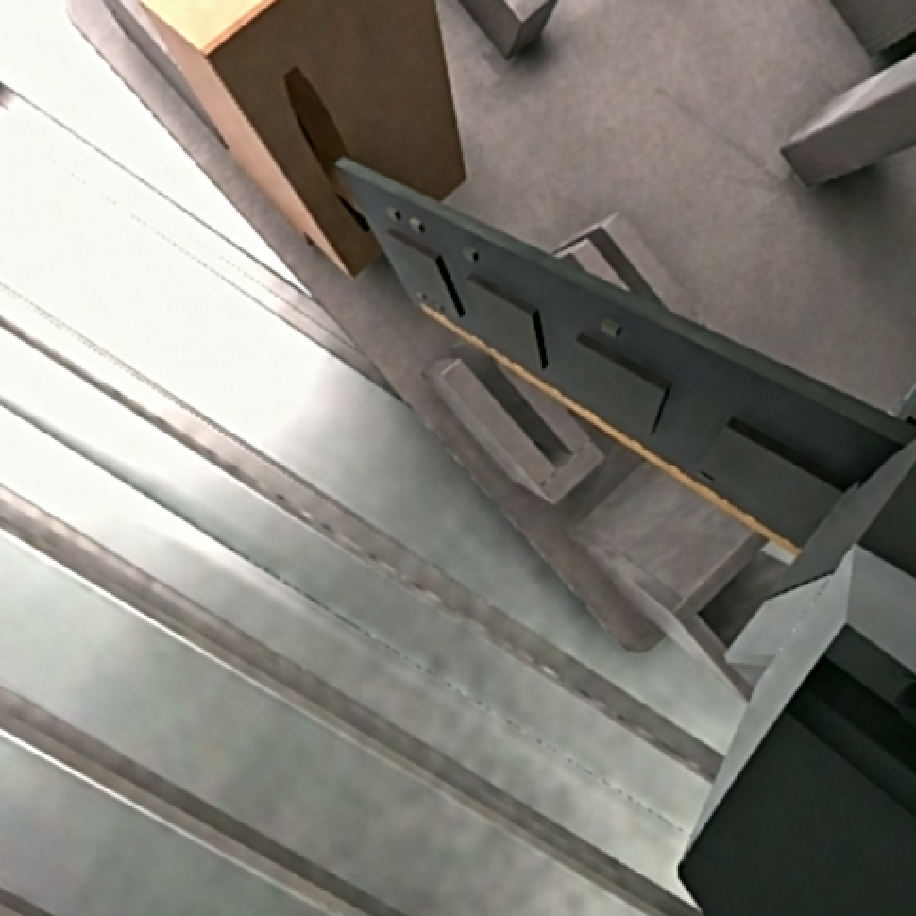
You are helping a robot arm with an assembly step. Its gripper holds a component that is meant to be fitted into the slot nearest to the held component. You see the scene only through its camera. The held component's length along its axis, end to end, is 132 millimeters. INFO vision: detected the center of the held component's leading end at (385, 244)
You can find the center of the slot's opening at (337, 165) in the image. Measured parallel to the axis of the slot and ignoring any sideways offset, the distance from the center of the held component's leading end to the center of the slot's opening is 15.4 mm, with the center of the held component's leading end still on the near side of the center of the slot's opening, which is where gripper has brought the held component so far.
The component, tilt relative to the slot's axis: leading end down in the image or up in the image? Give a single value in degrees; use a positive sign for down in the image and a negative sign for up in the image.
9
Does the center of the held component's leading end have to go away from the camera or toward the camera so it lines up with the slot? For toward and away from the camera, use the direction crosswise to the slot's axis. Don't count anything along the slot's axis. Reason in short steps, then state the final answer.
Leading end at (385, 244), slot at (337, 165)
Gap along the axis ≈ 15.4 mm
Pushed straight in, it lands at (326, 192)
Its miss has a component of 7.1 px away from the camera
Scale that way ≈ 4.95 px/mm
Offset = 7.1 / 4.95 = 1.4 mm
Answer: toward
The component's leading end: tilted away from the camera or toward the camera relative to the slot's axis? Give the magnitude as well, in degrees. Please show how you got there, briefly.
If it were straight, the component would be seen about 52° from end-on
It's seen about 47° from end-on
Its tail end leans 52 - 47 = 5° toward the camera, so its leading end points away from the camera
Answer: away, 5 degrees
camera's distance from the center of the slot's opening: 8.0 cm
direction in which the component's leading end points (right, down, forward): [-0.68, -0.51, 0.52]
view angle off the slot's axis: 43 degrees
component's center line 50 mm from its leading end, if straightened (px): (684, 510)
